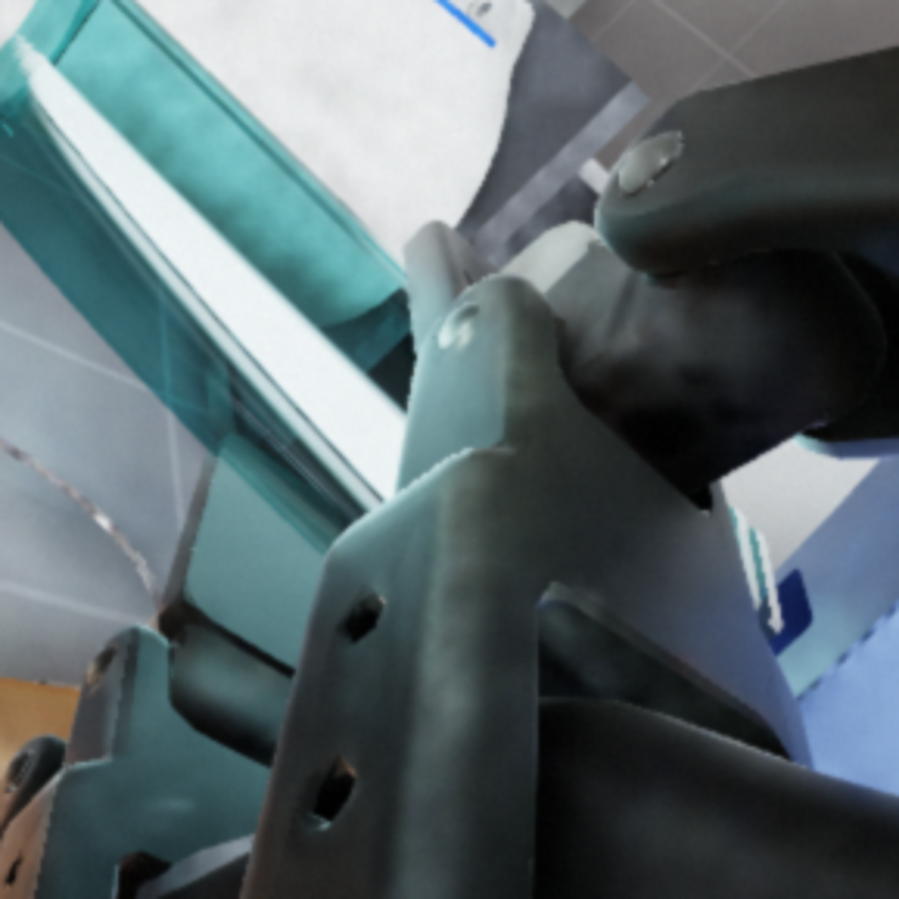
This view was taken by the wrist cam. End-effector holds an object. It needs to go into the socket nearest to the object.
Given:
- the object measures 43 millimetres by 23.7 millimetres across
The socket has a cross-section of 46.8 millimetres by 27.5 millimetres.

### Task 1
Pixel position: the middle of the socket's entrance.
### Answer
(687, 698)
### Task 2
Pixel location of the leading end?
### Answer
(652, 660)
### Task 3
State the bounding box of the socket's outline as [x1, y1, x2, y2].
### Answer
[556, 564, 814, 831]
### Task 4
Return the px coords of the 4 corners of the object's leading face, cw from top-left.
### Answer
(552, 678), (763, 532), (783, 630), (531, 779)
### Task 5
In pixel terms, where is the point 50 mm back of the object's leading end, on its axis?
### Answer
(403, 426)
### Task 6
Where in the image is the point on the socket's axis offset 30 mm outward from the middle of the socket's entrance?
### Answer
(547, 563)
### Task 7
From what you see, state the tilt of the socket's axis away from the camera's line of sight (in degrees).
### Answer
74.6°
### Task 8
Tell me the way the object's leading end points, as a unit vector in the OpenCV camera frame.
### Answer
[0.71, 0.70, -0.05]
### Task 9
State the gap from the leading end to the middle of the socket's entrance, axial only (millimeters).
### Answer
8.8 mm
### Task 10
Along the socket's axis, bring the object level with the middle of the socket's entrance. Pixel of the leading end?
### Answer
(693, 698)
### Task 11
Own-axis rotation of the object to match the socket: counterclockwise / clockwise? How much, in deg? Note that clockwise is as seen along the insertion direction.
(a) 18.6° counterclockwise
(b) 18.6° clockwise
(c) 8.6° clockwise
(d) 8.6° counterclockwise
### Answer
d
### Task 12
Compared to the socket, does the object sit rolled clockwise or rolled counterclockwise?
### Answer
Clockwise
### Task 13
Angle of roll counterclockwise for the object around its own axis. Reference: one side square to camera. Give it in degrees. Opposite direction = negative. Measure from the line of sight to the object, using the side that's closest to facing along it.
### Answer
-28.3
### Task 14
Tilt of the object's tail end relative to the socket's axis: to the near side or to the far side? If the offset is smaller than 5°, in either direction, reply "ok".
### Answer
Near side
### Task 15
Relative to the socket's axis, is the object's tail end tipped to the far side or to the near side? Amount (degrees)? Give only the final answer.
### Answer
Near side, 17.3°
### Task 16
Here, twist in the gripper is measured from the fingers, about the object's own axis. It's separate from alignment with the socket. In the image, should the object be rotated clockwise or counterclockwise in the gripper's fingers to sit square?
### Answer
counterclockwise
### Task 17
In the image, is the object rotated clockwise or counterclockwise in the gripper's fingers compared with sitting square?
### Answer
clockwise
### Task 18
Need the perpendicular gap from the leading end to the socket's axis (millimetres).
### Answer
2.5 mm
